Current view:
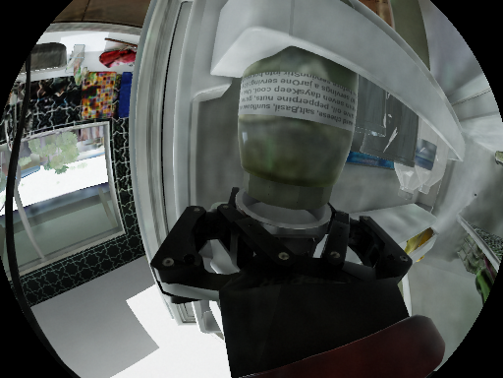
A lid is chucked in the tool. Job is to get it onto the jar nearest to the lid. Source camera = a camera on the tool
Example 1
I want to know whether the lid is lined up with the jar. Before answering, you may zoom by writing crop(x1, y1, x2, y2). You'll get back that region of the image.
crop(210, 120, 410, 320)
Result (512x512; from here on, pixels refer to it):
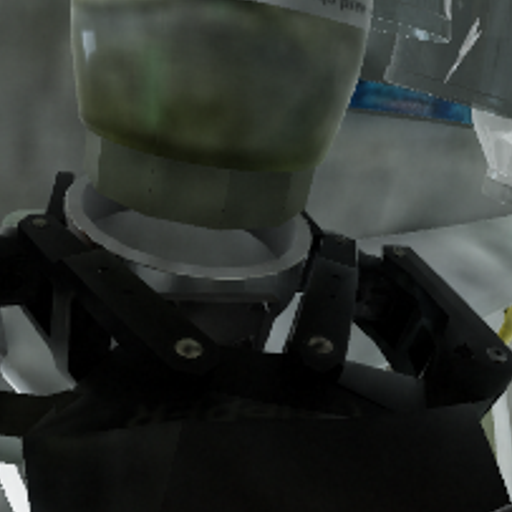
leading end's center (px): [191, 206]
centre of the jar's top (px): [195, 179]
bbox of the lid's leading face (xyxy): [65, 161, 311, 278]
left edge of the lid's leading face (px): [70, 183]
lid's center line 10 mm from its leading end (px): [185, 235]
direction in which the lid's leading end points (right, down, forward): [0.10, -0.92, -0.37]
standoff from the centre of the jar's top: 6.2 mm
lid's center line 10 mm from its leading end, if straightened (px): [185, 236]
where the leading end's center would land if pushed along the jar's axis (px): [194, 187]
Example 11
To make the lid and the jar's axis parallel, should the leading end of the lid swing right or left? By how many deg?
0 degrees
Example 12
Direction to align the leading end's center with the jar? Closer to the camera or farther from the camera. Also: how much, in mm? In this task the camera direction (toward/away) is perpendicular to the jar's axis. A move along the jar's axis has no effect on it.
Hard to tell from this view: somewhere between 1.0 mm closer and 9.0 mm farther. A closer look or another angle would help.
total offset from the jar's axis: 6.3 mm
